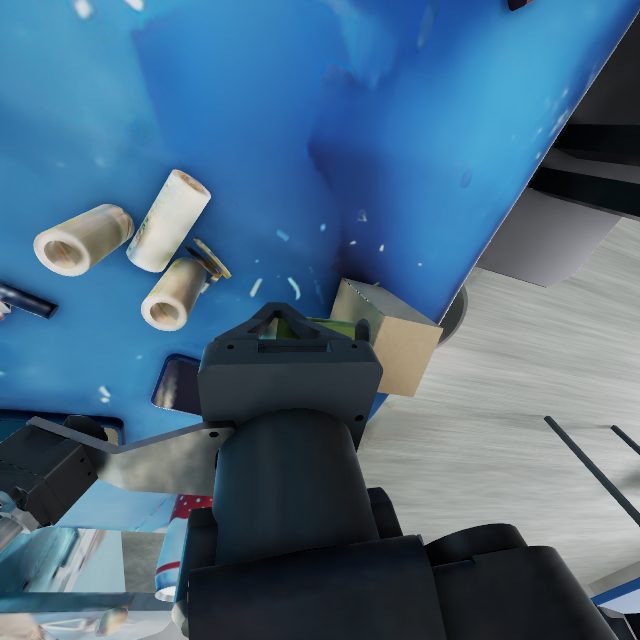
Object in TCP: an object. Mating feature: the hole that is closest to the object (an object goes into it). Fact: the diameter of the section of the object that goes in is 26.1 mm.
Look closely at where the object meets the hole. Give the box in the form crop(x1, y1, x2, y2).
crop(210, 260, 370, 420)
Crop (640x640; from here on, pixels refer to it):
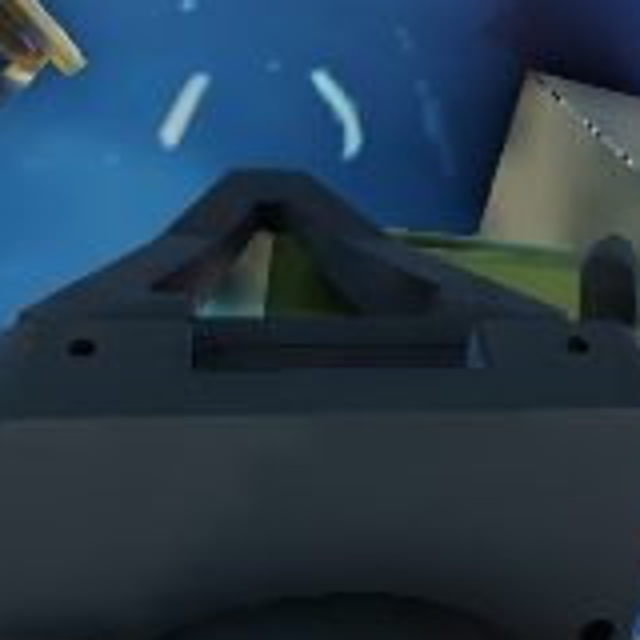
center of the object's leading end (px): (564, 322)
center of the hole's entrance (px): (597, 328)
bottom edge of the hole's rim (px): (582, 411)
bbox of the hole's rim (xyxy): [563, 249, 635, 410]
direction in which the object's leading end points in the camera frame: [0.99, 0.10, 0.05]
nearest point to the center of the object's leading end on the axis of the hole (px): (580, 325)
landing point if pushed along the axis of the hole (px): (581, 325)

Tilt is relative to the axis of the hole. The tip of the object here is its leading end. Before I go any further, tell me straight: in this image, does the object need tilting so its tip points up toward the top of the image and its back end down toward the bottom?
No

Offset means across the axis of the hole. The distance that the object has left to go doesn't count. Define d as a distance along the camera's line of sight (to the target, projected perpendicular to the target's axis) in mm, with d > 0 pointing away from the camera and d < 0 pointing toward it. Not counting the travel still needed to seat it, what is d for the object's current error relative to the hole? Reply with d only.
7

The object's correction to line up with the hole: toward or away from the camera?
Toward

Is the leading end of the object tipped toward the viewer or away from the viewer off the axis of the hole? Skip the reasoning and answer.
toward

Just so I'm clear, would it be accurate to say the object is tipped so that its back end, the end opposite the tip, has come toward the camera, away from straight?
No
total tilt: 14°
